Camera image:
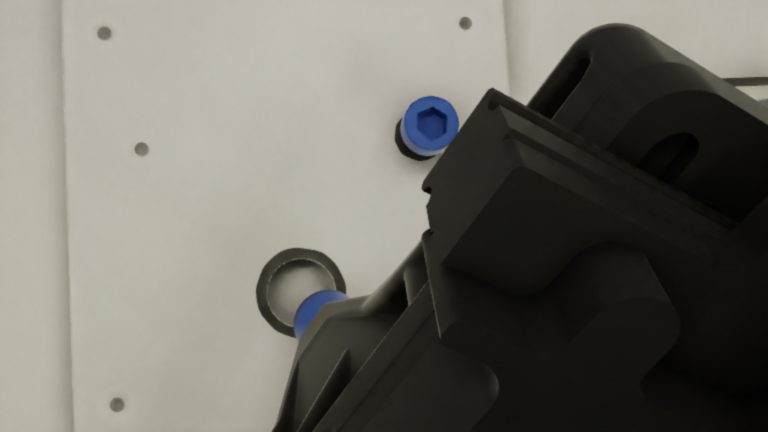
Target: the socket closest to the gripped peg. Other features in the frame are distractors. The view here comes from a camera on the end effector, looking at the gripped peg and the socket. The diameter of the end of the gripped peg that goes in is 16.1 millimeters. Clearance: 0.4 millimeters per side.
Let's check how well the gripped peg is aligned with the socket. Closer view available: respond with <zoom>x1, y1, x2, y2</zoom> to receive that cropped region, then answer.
<zoom>180, 182, 430, 432</zoom>
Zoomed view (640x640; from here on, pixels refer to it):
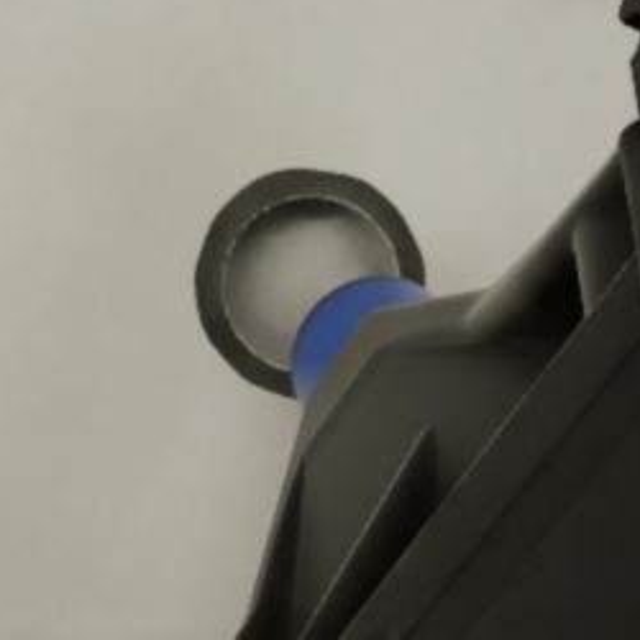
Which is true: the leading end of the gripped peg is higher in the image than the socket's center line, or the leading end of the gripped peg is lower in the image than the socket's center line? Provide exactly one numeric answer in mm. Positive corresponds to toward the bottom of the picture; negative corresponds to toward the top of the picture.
+6.9
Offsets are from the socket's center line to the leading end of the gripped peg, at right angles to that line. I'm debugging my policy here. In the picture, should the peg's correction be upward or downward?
Upward
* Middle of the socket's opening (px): (311, 284)
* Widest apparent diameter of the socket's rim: 181 px
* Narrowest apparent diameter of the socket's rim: 177 px
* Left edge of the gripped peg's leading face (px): (289, 363)
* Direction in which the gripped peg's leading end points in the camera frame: [-0.30, -0.14, 0.94]
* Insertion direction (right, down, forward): [-0.10, 0.09, 0.99]
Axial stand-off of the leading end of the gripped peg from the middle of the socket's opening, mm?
Can't tell exactly when looking along the axis: roughly 0 to 9 mm. A look from the side would help.
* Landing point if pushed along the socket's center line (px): (372, 356)
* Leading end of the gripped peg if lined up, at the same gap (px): (311, 284)
